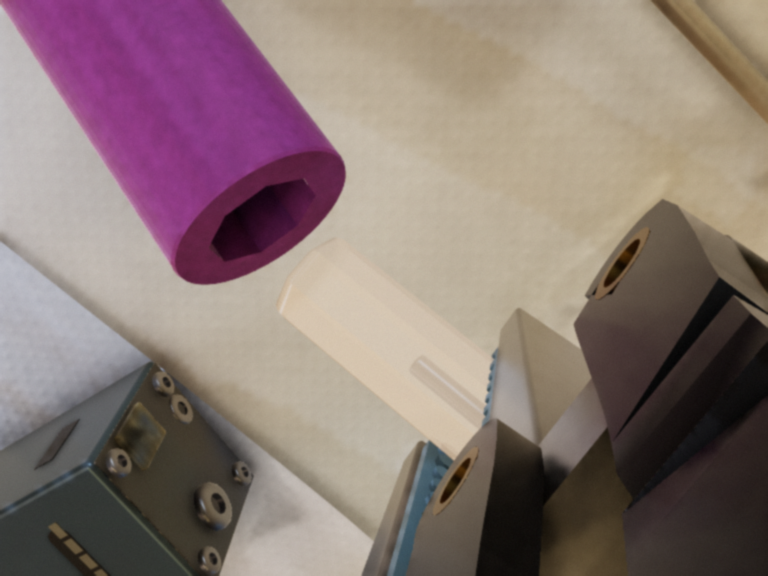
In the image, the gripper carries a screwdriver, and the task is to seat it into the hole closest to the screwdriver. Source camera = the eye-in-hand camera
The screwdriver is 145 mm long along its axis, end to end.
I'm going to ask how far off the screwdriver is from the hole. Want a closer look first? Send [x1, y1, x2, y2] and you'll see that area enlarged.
[160, 170, 560, 570]
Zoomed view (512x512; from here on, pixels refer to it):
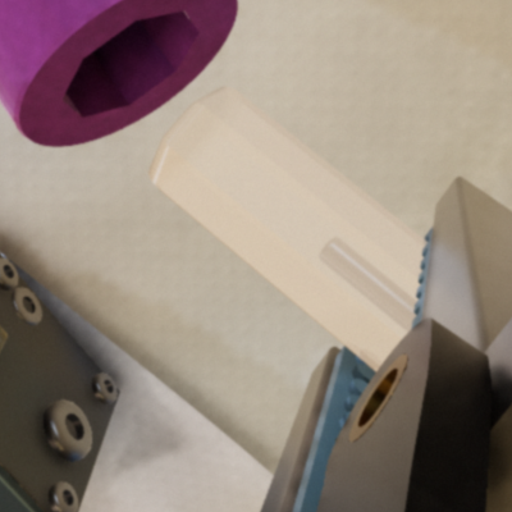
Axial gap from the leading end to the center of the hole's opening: 7 mm
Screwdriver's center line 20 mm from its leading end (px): (313, 235)
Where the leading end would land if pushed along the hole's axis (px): (158, 92)
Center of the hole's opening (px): (132, 65)
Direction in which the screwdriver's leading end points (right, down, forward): [-0.75, -0.60, 0.25]
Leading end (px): (187, 132)
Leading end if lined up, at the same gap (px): (163, 108)

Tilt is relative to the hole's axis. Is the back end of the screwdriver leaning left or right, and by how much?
Right, 14°

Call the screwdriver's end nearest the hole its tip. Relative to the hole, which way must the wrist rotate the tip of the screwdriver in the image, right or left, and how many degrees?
Right, 14 degrees

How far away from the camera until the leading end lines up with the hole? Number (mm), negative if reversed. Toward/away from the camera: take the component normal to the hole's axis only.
-10
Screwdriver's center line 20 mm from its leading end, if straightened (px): (280, 264)
